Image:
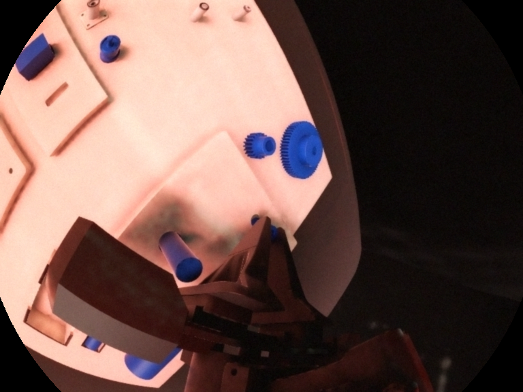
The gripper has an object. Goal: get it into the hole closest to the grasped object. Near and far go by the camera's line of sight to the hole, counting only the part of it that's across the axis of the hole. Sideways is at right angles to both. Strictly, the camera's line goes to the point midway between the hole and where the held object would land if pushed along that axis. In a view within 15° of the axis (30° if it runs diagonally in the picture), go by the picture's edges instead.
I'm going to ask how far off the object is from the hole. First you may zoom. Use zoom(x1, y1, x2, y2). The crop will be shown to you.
zoom(210, 160, 310, 260)
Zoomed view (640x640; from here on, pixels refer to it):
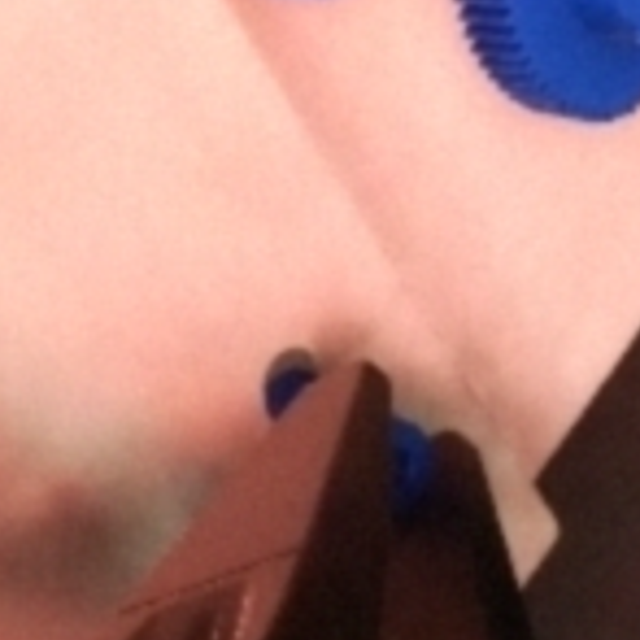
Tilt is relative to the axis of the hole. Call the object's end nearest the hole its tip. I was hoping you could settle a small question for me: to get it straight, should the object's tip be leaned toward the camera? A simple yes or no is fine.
Yes
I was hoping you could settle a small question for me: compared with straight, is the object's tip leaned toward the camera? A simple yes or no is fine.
No
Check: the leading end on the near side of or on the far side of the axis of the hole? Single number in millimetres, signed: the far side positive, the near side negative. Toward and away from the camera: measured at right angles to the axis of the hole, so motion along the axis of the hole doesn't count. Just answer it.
-0.2
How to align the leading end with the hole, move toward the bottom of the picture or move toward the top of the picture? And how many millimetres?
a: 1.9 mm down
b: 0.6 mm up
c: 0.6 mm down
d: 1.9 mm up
d
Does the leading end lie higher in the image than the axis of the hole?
no
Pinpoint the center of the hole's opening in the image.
(290, 379)
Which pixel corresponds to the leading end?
(292, 395)
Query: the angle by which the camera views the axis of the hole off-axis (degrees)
44°
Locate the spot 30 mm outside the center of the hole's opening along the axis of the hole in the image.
(454, 454)
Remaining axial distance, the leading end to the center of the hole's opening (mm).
1.8 mm
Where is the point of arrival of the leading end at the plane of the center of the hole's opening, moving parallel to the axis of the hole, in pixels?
(283, 391)
